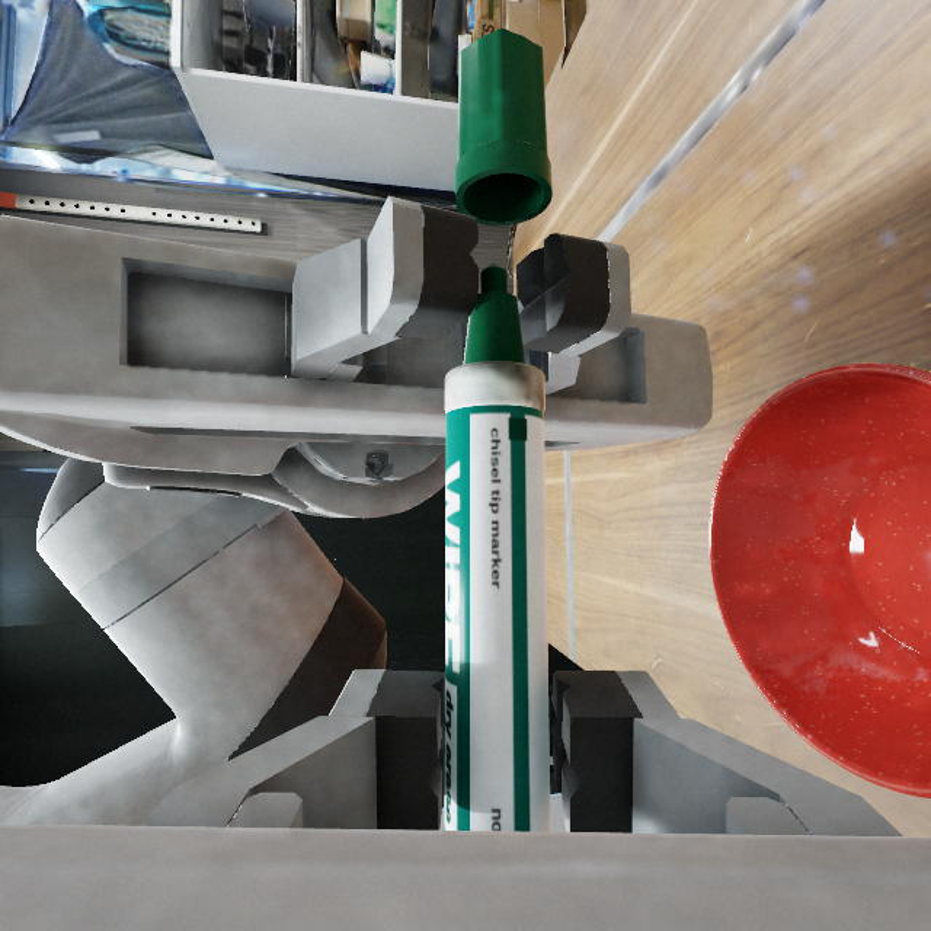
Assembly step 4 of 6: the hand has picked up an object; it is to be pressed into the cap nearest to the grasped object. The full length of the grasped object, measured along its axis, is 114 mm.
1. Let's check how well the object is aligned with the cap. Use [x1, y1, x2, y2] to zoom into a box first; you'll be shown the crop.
[320, 10, 750, 440]
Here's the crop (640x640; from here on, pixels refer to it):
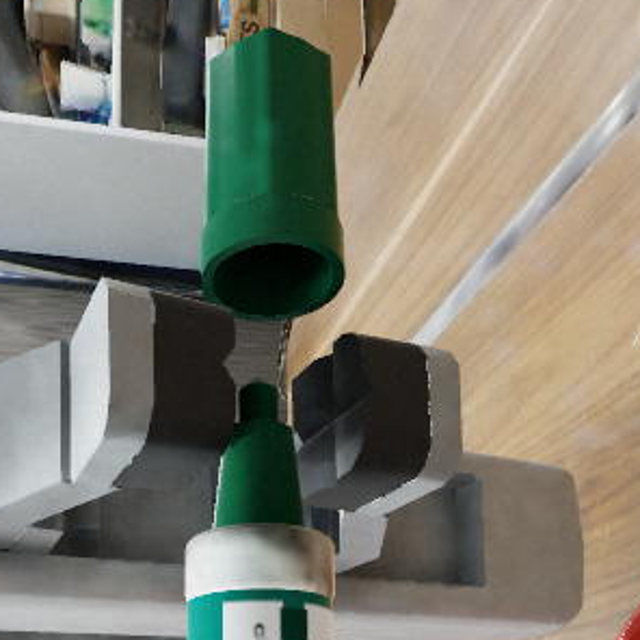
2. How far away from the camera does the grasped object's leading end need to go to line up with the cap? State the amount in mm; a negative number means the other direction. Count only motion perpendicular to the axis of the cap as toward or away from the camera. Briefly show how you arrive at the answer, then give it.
Leading end at (258, 375), cap at (272, 282)
Gap along the axis ≈ 13.4 mm
Pushed straight in, it lands at (255, 266)
Its miss has a component of 16.5 px closer to the camera
Scale that way ≈ 5.01 px/mm
Offset = 16.5 / 5.01 = 3.3 mm
Answer: 3.3
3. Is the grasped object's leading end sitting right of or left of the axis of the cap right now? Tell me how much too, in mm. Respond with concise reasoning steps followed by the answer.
Leading end at (258, 375), cap at (272, 282)
Gap along the axis ≈ 13.4 mm
Pushed straight in, it lands at (255, 266)
Its miss has a component of 16.1 px left
Scale that way ≈ 8.33 px/mm
Offset = 16.1 / 8.33 = 1.9 mm
Answer: Left, 1.9 mm
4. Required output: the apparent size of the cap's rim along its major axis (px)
123 px
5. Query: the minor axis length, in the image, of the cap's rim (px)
72 px
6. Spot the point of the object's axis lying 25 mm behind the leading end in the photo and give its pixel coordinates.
(259, 586)
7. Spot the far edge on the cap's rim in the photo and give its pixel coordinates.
(272, 316)
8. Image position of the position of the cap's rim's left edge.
(211, 285)
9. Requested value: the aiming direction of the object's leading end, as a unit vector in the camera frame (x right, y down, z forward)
[0.00, -0.99, 0.10]
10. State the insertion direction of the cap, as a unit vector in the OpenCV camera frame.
[-0.01, -1.00, 0.10]
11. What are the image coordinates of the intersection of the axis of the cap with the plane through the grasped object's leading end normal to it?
(274, 388)
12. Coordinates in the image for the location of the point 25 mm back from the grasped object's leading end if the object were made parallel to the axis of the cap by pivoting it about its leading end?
(262, 587)
